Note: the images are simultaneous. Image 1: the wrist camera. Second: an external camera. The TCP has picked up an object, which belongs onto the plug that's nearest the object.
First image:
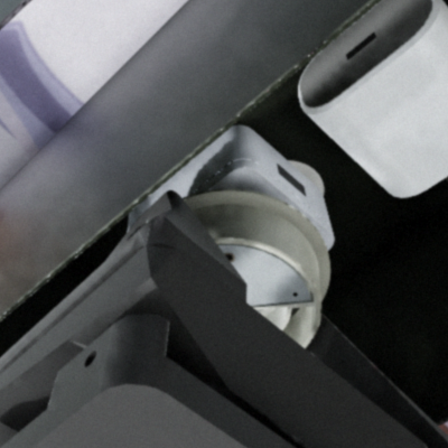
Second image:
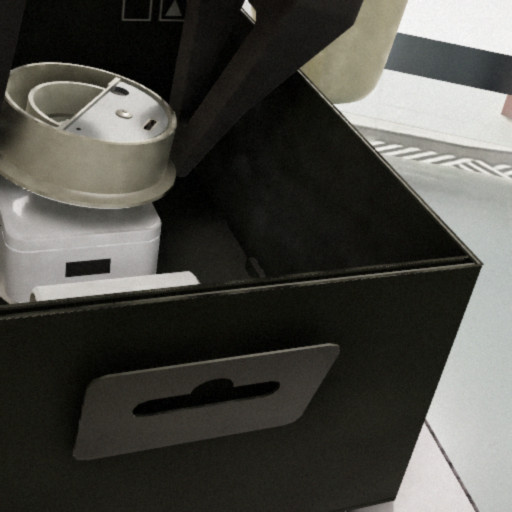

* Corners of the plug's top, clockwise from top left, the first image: (115, 263), (244, 159), (343, 242), (216, 328)
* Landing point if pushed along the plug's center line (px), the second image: (77, 187)
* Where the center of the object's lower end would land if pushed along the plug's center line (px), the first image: (229, 246)
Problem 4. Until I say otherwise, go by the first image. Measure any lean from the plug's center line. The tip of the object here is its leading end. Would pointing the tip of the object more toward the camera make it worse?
No
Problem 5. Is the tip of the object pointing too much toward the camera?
No
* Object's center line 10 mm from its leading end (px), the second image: (85, 128)
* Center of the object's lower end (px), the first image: (231, 269)
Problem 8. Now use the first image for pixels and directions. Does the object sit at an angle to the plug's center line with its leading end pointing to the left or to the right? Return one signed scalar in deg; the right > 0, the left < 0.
+5
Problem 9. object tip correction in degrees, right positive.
-5
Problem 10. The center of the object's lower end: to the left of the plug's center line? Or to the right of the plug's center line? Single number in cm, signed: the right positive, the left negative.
0.0
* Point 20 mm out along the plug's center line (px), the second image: (72, 124)
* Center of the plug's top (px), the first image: (228, 253)
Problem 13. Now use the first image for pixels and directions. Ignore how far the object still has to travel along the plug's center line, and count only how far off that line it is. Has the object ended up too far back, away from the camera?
No
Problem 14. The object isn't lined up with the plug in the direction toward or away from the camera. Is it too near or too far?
Too near
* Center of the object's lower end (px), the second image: (79, 158)
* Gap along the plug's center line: 1.0 cm
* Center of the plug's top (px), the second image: (70, 184)
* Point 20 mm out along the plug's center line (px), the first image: (232, 301)
